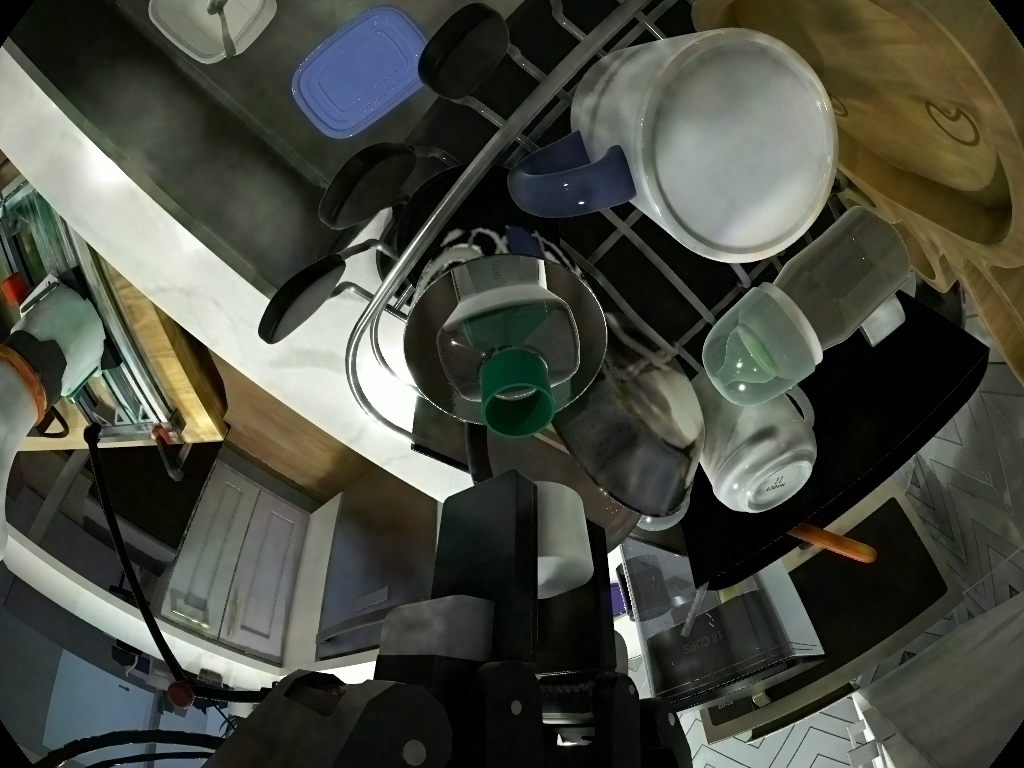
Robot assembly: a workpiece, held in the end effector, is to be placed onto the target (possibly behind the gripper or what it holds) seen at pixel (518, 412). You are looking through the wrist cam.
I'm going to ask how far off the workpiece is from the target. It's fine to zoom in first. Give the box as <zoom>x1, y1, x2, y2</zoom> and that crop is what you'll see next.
<zoom>390, 320, 750, 680</zoom>
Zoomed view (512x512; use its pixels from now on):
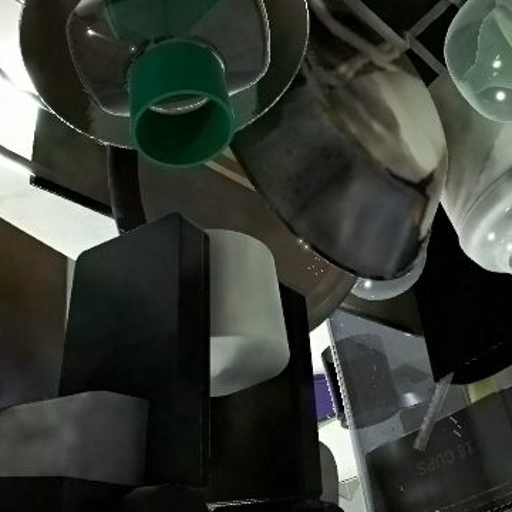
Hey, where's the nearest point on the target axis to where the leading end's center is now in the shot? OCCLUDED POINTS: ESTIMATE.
(201, 254)
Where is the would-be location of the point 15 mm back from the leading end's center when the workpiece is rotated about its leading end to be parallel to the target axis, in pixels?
(215, 352)
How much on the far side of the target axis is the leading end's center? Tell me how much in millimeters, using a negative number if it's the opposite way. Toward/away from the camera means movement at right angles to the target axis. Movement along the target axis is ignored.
+5.1
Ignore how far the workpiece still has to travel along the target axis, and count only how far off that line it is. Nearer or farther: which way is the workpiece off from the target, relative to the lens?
Farther
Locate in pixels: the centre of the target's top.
(183, 131)
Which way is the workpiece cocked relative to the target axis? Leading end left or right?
Right
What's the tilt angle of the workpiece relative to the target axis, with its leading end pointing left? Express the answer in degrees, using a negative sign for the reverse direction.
-2.5
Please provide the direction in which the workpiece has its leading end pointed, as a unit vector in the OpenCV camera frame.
[-0.04, -0.63, 0.78]
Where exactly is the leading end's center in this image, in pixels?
(203, 271)
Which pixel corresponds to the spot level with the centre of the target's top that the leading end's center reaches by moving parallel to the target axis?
(185, 150)
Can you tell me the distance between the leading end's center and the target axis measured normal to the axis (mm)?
5.1 mm
